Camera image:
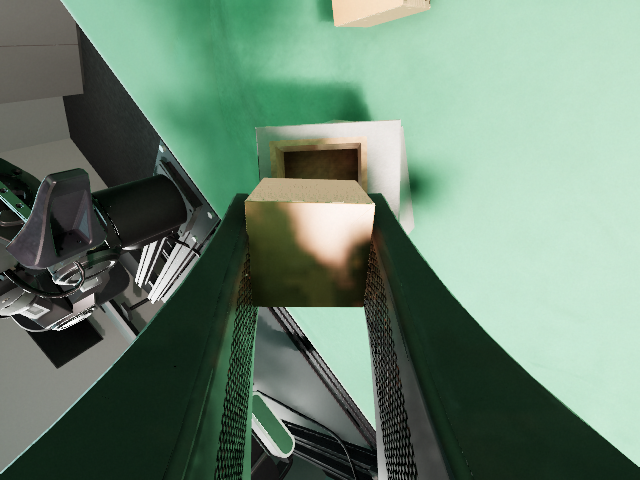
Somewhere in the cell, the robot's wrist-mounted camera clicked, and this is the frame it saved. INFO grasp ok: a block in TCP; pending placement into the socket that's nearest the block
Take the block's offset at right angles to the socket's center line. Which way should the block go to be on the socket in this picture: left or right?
right
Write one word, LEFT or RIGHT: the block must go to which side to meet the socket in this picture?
RIGHT
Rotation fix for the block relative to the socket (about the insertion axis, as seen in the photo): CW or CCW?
CCW
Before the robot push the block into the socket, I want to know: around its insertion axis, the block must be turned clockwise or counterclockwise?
Counterclockwise
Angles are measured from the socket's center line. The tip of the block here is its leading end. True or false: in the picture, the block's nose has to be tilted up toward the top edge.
False
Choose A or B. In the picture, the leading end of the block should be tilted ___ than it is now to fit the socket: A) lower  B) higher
A
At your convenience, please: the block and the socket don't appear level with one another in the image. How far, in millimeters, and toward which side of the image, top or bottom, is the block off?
Toward the bottom, 11.8 mm
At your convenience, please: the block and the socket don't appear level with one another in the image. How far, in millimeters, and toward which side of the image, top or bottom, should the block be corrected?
Toward the top, 11.8 mm
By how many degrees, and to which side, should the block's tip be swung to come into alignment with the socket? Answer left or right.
5 degrees, right
